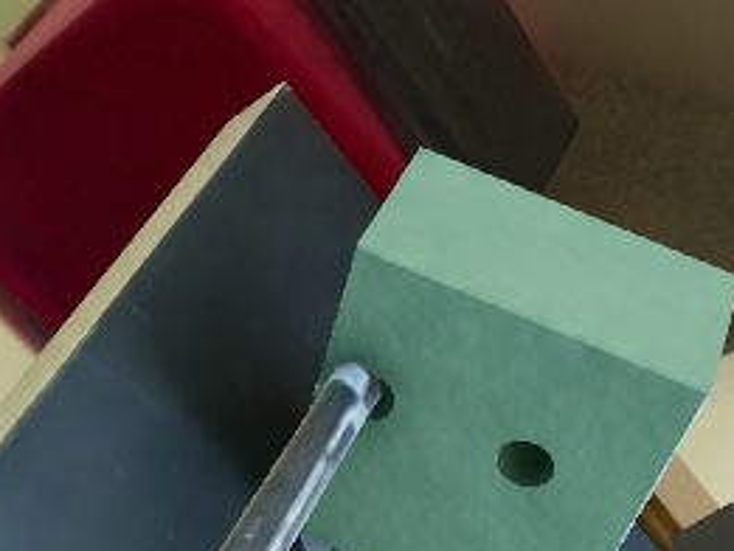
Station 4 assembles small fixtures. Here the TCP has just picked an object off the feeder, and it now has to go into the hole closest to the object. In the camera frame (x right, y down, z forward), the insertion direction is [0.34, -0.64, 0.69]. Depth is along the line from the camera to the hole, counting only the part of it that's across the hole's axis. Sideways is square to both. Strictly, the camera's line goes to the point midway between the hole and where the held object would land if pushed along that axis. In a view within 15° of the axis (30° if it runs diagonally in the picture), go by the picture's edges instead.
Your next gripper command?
Swing the object's rear end 3.0° further from the camera, pivoting on its leading end. Shift the object 3 mm to the right and 5 mm further from the camera. Then push it straight in.
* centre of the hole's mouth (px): x=366, y=396
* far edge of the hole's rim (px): x=355, y=415
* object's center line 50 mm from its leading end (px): x=267, y=529
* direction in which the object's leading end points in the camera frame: [0.34, -0.60, 0.73]
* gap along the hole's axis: 3 mm
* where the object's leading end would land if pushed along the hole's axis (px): x=361, y=374
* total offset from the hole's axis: 6 mm
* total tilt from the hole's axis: 3.2°
